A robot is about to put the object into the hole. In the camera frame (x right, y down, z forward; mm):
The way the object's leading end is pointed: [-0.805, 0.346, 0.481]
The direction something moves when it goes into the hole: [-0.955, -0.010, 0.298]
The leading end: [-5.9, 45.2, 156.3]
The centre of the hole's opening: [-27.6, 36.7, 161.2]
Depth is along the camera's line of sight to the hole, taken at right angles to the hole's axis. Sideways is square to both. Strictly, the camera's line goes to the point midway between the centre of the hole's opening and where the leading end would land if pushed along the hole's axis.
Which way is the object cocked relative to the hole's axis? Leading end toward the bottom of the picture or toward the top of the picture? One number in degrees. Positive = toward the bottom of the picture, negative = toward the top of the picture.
16

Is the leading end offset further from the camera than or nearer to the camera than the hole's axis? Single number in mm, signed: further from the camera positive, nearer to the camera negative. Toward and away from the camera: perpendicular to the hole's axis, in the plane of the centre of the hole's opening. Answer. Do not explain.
4

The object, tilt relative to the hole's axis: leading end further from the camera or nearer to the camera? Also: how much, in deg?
19° further

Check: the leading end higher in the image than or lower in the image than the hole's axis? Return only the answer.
lower
